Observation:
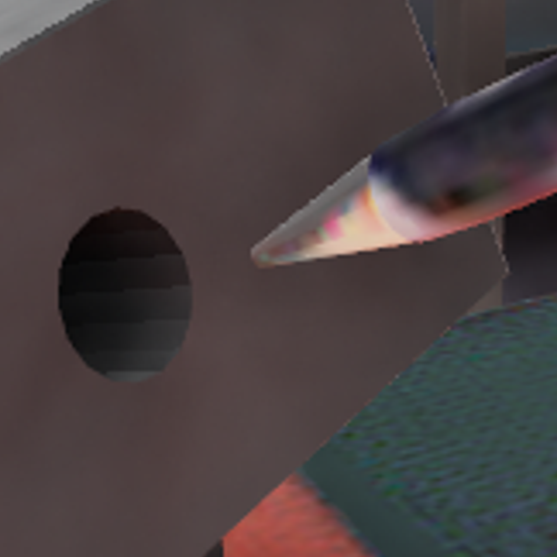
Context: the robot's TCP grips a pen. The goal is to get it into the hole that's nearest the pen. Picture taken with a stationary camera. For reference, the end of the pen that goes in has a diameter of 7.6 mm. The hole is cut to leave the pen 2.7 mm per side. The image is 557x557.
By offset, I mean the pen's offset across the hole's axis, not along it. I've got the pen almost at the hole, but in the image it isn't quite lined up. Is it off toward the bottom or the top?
top

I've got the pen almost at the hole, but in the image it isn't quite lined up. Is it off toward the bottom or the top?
top

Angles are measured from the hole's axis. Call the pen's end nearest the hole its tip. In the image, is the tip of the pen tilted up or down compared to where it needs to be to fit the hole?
down

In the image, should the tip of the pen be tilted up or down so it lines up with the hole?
up

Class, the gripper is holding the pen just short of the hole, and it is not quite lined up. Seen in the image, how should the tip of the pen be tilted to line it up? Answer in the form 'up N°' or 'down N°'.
up 15°

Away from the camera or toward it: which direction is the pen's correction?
Toward the camera.

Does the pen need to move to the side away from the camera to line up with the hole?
No

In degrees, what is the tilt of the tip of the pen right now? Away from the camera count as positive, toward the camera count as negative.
-3°

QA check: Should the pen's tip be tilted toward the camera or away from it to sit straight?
The tip should be tilted 3° away from the camera.
